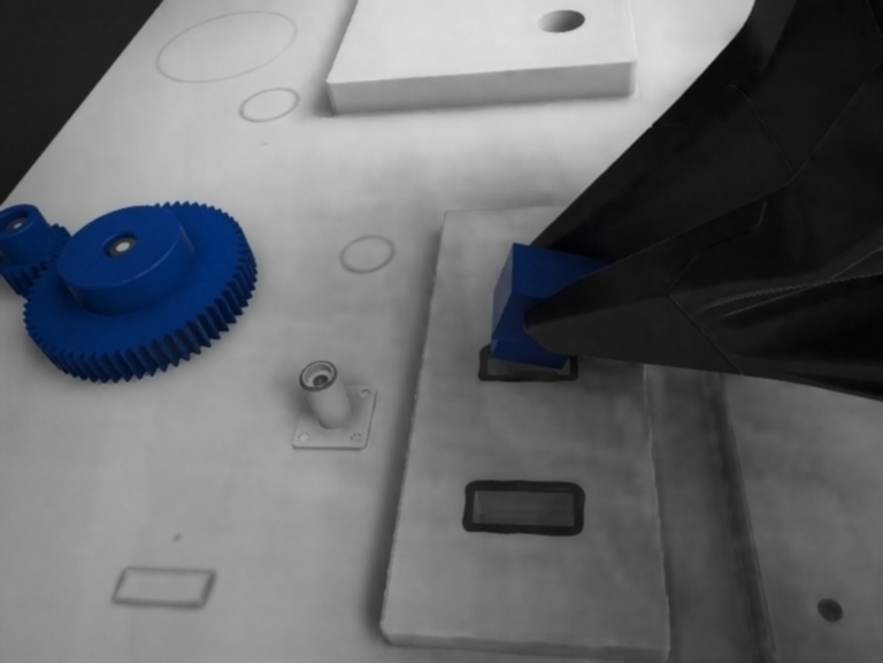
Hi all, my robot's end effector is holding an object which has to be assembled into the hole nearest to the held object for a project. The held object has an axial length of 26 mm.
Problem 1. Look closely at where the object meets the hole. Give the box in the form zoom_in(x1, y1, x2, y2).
zoom_in(430, 210, 640, 420)
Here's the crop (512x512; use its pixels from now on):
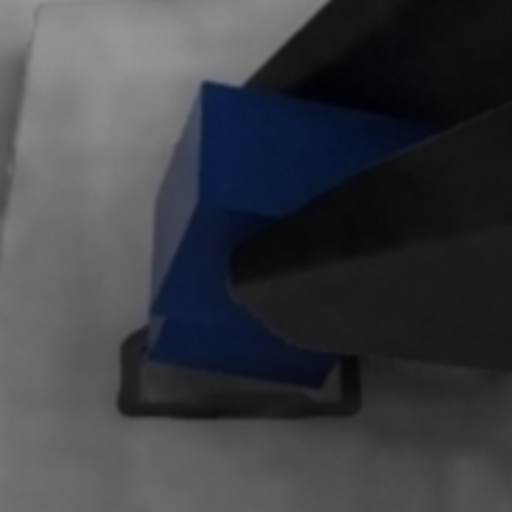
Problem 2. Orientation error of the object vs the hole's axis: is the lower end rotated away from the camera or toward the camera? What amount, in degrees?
8° away
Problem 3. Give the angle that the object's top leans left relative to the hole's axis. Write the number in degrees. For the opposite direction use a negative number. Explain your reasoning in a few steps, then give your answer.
Lower end at (235, 337)
20 mm back along its center line: (301, 210)
If it were straight, that would be at (223, 183)
The difference has a component of 75.1 px right
At about 12.17 px/mm, that's 75.1 / 12.17 = 6.2 mm
Its top leans asin(6.2 / 20) = 18° that way, so its lower end points left
=> -18
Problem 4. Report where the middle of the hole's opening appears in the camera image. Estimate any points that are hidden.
(239, 359)
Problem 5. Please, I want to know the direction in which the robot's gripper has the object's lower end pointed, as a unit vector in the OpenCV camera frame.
[-0.18, 0.54, 0.82]
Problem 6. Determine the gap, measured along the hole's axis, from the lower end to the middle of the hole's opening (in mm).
3.2
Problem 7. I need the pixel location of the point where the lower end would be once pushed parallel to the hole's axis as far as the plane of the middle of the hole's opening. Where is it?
(236, 359)
